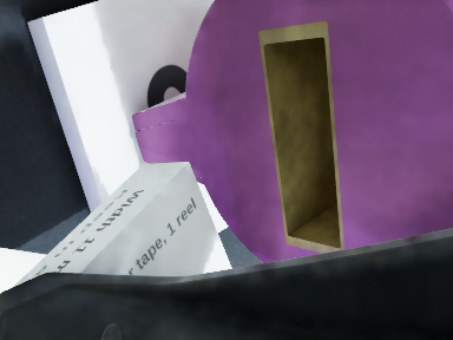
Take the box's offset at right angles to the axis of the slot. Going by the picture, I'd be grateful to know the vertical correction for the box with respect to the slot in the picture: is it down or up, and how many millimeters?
Up, 5.2 mm

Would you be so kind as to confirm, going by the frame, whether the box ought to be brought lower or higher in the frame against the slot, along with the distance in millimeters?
Higher, 5.2 mm

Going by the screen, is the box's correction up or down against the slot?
The correction is up on the screen.

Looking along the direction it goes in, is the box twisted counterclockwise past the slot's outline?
Yes.

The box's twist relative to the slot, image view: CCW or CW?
CCW

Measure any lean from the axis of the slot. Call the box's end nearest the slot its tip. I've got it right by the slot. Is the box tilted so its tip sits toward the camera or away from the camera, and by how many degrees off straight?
Tip away from the camera, 7°

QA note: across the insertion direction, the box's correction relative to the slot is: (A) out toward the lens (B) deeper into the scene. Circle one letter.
A

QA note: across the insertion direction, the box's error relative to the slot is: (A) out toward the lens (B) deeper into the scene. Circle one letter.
B

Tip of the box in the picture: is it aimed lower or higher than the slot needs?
higher

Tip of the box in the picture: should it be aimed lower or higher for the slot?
lower

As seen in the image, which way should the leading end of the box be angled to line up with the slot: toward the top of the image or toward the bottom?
bottom
